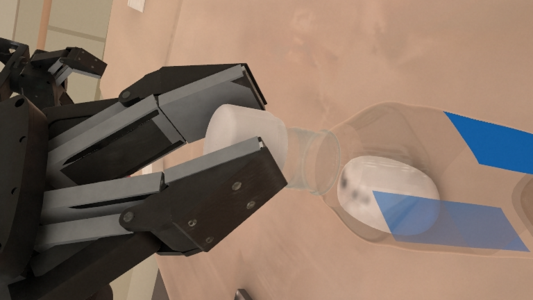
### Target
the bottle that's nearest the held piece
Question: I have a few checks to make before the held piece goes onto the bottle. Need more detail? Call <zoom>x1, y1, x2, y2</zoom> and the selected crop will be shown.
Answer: <zoom>200, 70, 340, 210</zoom>
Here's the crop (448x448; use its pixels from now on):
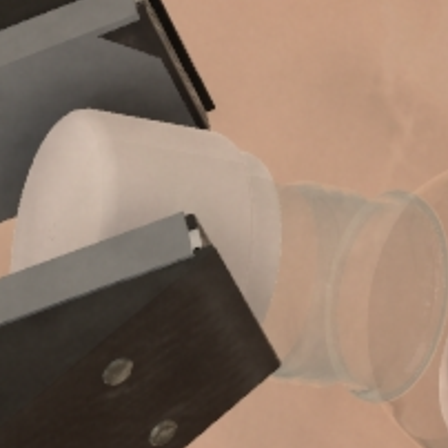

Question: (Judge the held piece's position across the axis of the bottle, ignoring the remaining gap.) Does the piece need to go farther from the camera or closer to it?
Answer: Closer to the camera, by 1.5 mm.

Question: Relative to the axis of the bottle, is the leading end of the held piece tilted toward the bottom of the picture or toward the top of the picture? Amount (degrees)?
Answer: 0 degrees
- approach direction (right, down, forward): [0.89, 0.14, 0.44]
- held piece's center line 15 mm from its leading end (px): (122, 244)
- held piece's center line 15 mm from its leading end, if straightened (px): (122, 245)
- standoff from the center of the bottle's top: 7.6 mm
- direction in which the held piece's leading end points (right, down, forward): [0.88, 0.15, 0.44]
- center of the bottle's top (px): (281, 279)
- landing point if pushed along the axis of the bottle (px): (277, 270)

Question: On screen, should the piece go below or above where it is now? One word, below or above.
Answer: below

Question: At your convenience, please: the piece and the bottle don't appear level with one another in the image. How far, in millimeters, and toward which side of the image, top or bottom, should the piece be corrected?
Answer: Toward the bottom, 1.1 mm
